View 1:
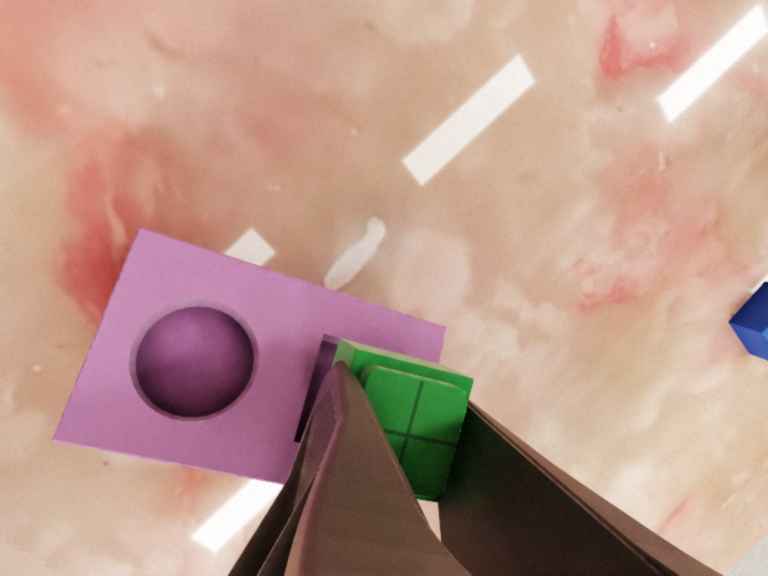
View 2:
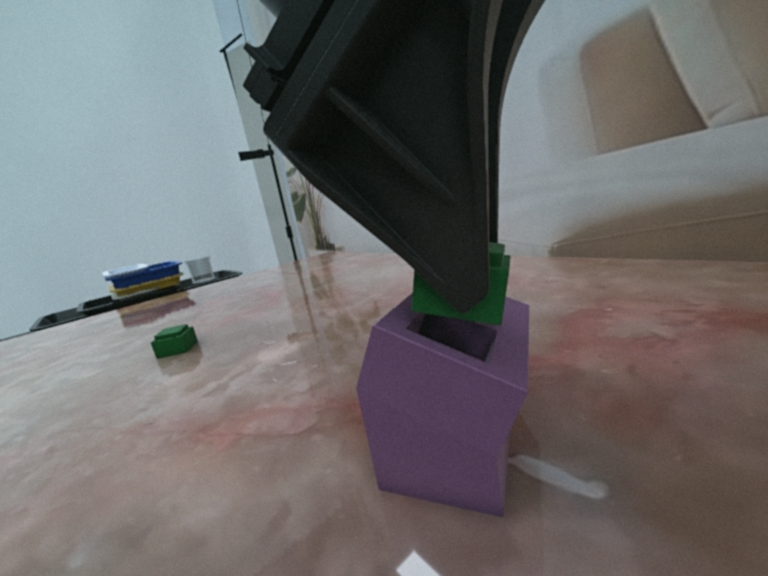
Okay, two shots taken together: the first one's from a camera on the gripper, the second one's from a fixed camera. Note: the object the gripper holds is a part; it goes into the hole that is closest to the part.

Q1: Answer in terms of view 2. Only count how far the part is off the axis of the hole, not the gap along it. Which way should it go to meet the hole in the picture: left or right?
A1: Right

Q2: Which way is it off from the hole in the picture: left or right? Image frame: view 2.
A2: Left

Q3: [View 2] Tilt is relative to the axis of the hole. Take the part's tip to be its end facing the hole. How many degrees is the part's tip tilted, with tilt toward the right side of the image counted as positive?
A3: 12.6°

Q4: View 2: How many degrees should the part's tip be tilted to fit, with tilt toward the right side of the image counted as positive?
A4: -12.6°

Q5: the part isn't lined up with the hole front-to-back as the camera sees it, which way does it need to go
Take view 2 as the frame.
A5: back, away from the camera
